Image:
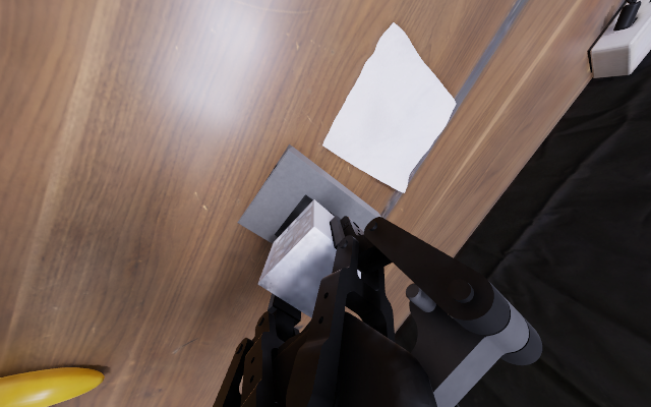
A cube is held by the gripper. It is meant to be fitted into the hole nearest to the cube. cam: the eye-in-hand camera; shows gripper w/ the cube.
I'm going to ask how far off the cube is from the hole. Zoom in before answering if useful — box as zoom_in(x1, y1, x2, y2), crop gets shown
zoom_in(220, 130, 410, 320)
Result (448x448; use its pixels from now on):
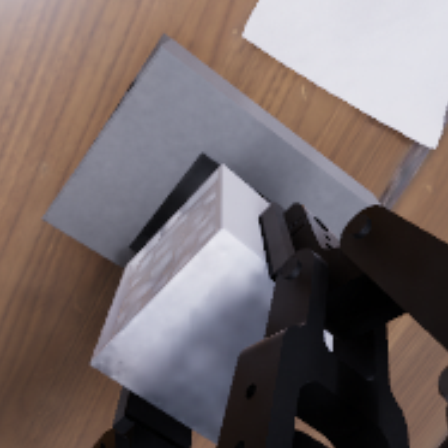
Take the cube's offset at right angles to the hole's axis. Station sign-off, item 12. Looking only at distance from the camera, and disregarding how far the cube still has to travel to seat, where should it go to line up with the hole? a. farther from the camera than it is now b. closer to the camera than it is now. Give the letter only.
a
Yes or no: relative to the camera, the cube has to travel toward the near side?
No
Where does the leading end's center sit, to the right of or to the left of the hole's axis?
right
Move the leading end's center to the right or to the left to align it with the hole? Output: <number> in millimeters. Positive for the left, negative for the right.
5.1
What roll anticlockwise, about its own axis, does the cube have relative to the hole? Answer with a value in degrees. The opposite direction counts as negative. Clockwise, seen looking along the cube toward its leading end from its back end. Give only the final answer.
-5
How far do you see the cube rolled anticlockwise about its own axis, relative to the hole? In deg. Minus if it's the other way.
-5
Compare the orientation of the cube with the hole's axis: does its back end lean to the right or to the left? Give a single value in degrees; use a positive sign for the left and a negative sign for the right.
-1
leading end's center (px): (225, 257)
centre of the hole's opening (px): (213, 234)
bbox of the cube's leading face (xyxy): [125, 162, 323, 339]
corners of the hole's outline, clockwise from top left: (201, 151), (299, 221), (223, 306), (128, 247)
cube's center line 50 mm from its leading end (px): (226, 351)
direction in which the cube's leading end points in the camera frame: [-0.06, -0.33, 0.94]
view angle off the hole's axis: 28 degrees
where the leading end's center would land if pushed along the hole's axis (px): (225, 220)
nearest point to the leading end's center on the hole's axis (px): (211, 273)
